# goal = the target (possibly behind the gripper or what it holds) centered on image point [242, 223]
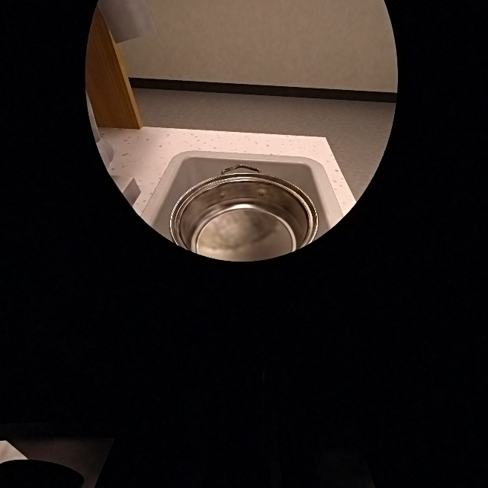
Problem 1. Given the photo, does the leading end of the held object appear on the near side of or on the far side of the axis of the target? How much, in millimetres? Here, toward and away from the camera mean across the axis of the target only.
23.6 mm to the near side

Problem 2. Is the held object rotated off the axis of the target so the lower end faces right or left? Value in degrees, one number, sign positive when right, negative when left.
3
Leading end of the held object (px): [244, 241]
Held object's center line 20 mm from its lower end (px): [243, 222]
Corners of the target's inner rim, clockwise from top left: [183, 154], [310, 161], [387, 393], [75, 376]
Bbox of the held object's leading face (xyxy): [192, 207, 297, 287]
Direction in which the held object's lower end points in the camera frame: [0.03, 0.65, 0.76]
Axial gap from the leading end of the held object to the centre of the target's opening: 3.7 mm
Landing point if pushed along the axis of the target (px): [244, 244]
